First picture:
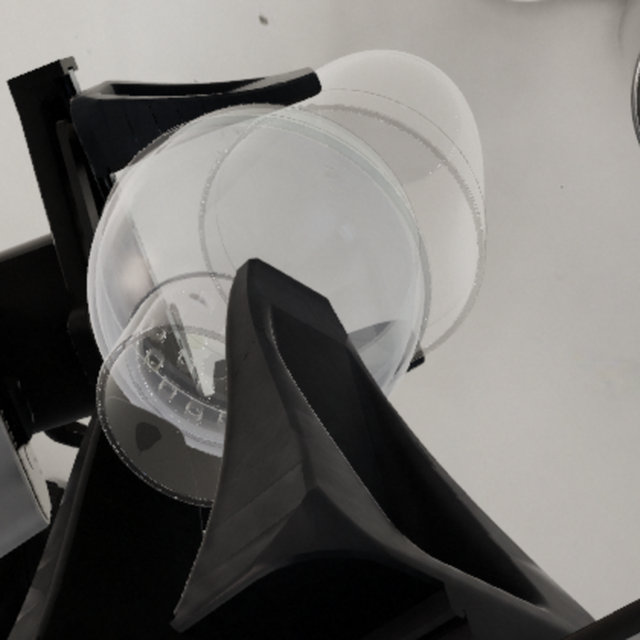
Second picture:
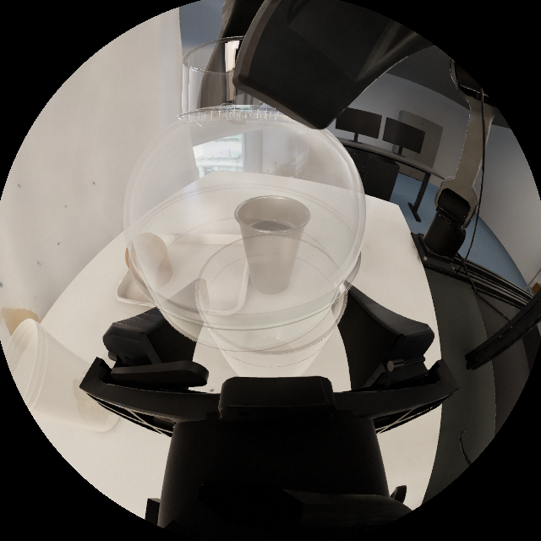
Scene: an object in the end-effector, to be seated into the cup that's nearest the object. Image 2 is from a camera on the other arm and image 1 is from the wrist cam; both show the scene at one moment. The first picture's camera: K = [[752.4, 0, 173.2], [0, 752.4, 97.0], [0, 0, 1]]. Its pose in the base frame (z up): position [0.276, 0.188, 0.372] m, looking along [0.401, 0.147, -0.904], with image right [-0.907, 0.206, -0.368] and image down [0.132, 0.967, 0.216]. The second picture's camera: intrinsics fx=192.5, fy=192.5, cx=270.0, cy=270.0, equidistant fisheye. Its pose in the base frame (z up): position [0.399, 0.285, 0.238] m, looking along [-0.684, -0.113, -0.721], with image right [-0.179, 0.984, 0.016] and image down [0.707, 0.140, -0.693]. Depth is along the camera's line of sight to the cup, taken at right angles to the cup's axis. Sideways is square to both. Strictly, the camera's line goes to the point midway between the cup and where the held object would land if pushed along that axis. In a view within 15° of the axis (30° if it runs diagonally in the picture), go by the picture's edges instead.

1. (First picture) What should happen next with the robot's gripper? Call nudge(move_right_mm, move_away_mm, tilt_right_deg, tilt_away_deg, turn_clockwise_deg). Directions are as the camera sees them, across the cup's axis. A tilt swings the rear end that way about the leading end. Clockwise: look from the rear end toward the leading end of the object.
nudge(15.8, 0.8, -5, 0, 0)
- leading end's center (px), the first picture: x=267, y=243
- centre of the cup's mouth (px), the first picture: x=332, y=242
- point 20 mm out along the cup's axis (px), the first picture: x=319, y=269
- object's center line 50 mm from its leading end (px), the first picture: x=225, y=342
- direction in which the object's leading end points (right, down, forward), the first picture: [0.30, -0.26, 0.92]
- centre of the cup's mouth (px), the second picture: x=271, y=279
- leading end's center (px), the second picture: x=244, y=261
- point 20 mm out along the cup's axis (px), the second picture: x=272, y=251
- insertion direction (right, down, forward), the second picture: [-0.02, 0.69, 0.72]
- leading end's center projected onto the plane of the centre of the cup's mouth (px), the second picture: x=248, y=294
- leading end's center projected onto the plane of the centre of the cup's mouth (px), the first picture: x=287, y=213

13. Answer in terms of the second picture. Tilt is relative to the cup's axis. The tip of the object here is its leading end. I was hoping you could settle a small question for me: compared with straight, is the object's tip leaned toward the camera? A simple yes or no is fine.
Yes

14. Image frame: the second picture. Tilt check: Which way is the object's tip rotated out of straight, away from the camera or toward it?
The tip is rotated 3° toward the camera.
